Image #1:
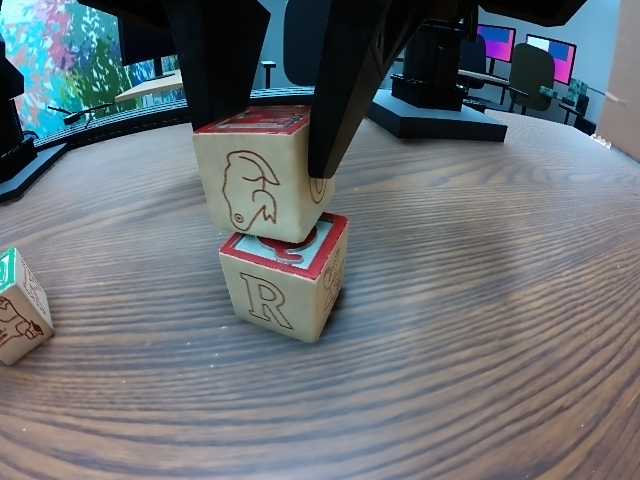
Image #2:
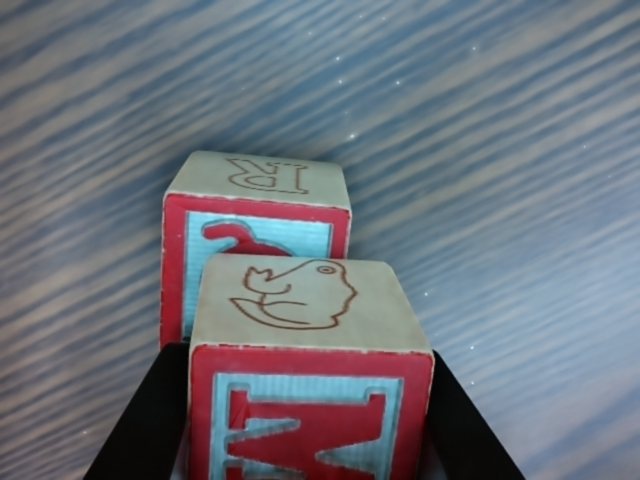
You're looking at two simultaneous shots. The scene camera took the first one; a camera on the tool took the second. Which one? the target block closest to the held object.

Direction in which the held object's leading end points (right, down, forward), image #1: [0.04, 0.80, 0.60]
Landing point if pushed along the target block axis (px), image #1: (277, 212)
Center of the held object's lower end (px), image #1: (276, 209)
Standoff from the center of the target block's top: 1.4 mm
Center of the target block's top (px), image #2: (252, 286)
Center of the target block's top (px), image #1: (286, 232)
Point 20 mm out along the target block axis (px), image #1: (283, 169)
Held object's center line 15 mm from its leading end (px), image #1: (270, 165)
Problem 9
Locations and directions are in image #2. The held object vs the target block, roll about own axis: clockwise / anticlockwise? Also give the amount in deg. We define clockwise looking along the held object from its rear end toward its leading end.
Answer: 1° anticlockwise
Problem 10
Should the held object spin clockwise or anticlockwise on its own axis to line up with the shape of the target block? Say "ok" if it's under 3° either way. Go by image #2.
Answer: ok
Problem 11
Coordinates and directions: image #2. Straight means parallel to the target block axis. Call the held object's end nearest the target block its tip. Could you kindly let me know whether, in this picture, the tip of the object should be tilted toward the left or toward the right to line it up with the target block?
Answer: The tip should be tilted toward the right.
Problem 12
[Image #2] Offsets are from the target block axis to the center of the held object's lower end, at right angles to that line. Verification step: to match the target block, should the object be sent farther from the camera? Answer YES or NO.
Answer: NO
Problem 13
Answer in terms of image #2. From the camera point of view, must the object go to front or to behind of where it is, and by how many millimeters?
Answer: To front, 8.4 mm
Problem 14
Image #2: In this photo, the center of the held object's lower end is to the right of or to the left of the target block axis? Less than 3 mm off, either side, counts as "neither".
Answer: Right
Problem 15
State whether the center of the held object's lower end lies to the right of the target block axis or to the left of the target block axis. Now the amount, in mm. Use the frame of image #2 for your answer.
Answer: 7.4 mm right
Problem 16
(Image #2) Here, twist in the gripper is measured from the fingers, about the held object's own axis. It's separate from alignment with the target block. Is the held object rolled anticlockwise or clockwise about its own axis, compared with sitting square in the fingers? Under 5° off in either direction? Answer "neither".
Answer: neither
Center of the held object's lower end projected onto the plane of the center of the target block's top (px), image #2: (292, 335)
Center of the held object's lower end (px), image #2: (292, 339)
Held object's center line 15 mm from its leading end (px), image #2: (298, 388)
